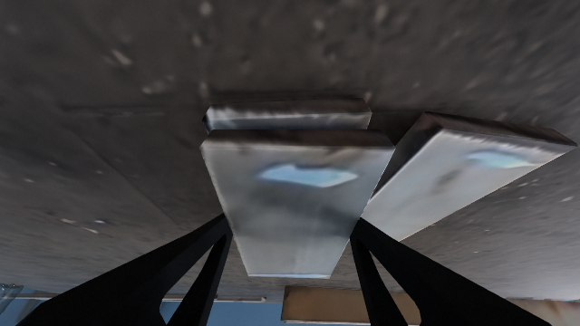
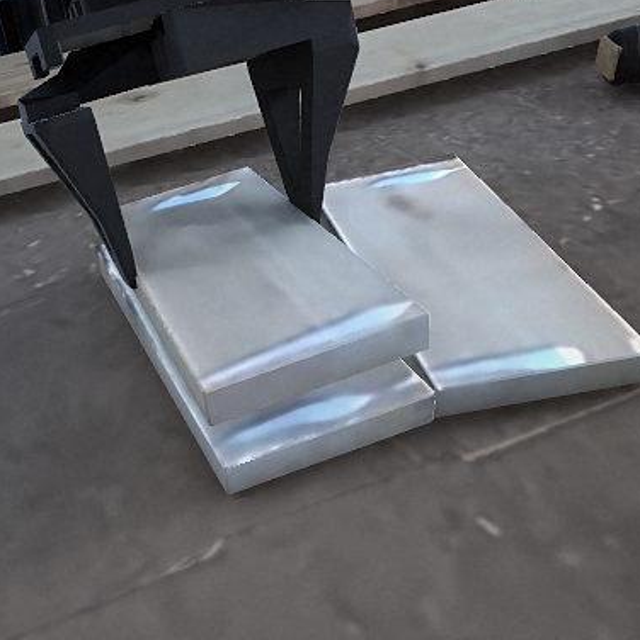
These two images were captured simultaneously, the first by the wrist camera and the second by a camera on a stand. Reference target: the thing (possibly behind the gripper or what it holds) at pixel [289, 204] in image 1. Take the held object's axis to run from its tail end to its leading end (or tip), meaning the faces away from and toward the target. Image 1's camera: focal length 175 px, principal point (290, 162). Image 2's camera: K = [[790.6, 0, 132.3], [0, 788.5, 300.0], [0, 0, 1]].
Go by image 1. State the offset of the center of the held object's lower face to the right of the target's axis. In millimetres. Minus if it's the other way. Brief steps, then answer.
Leading end at (290, 220), target at (289, 204)
Gap along the axis ≈ 12.2 mm
Pushed straight on, it lands at (290, 205)
Its miss has a component of 1.0 px to the right
Scale that way ≈ 1.29 px/mm
Offset = 1.0 / 1.29 = 0.8 mm
So: 0.8
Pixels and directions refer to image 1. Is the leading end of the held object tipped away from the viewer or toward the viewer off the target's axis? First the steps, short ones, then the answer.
If it were straight, the held object would be seen about 66° from end-on
It's seen about 59° from end-on
Its tail end leans 66 - 59 = 7° toward the viewer, so its leading end points away from the viewer
So: Away
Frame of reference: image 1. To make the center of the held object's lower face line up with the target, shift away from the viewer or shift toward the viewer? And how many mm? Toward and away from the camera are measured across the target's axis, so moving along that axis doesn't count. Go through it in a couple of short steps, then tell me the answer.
Image 1: leading end at (290, 220), target at (289, 204)
Image 2: leading end at (235, 284), target at (234, 306)
Let g be the gap along the axis, d the offset away from image 1's camera, and s the offset to the right in image 1
s ≈ 0.8 mm
In image 1 it looks 11.4 mm out along the axis: 0.87 g + 0.49 d = 11.4
In image 2 it looks 8.9 mm out along the axis: 0.79 g - 0.59 d + 0.2 s = 8.9
Solving: g = 12.2 mm, d = 1.6 mm
So: 1.6 mm toward
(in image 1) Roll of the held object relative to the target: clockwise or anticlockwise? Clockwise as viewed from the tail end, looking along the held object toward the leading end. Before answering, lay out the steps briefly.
Across its leading end, its midline runs from (237, 218) to (343, 222)
Matched to the target, that would run from (238, 220) to (344, 220)
So it's rolled about 3° clockwise
So: Clockwise
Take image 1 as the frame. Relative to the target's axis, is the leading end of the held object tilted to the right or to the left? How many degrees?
1 degree right
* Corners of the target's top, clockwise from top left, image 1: (195, 118), (374, 113), (329, 240), (257, 239)
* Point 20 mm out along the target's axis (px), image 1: (289, 230)
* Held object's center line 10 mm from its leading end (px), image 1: (290, 233)
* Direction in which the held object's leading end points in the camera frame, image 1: [0.03, -0.65, 0.76]
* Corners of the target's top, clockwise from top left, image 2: (89, 246), (239, 197), (437, 391), (227, 473)
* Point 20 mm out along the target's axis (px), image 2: (230, 267)
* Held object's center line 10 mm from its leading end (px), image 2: (231, 263)
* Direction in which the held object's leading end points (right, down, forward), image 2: [0.20, 0.84, 0.50]
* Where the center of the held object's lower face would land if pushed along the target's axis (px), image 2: (237, 308)
